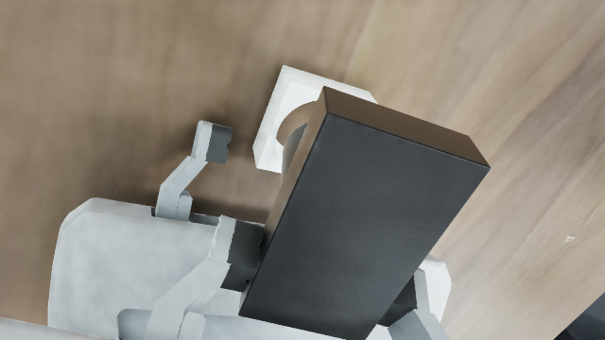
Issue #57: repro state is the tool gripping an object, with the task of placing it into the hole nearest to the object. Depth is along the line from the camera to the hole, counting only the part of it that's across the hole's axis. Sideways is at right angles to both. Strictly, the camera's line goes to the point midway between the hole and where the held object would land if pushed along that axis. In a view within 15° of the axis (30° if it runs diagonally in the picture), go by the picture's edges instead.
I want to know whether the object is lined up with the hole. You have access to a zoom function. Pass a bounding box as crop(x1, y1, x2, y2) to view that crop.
crop(160, 0, 500, 340)
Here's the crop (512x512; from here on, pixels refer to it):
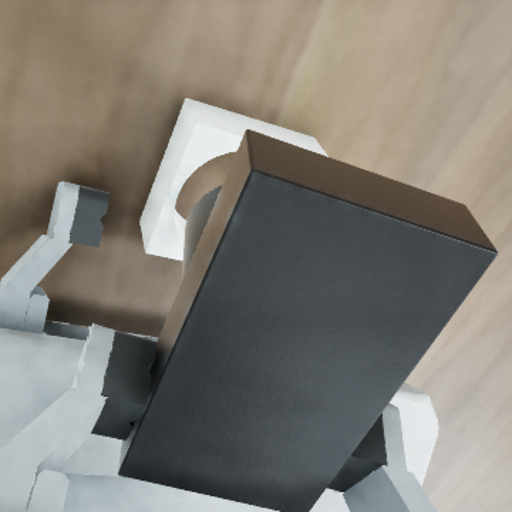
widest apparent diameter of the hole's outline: 128 px
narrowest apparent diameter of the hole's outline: 106 px
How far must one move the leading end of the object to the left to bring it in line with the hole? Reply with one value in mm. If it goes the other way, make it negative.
-0.5
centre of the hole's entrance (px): [238, 209]
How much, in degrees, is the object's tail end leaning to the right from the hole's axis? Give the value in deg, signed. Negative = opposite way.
-9
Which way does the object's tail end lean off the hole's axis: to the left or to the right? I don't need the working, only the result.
left
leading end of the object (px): [247, 234]
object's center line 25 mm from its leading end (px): [252, 286]
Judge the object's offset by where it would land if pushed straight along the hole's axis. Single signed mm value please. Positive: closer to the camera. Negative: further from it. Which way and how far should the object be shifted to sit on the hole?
-5.5
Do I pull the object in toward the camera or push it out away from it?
Push it out away from the camera, 5.5 mm.
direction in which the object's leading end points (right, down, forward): [-0.01, -0.55, 0.83]
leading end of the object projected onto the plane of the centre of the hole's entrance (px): [231, 196]
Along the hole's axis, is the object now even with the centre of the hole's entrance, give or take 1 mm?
no
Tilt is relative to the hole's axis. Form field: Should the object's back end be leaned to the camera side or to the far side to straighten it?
The back end should be leaned 6° to the far side.
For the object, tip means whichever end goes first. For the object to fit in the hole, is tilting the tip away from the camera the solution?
No
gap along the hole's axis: 22.1 mm
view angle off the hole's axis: 34 degrees
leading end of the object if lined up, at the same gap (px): [254, 248]
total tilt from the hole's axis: 11 degrees
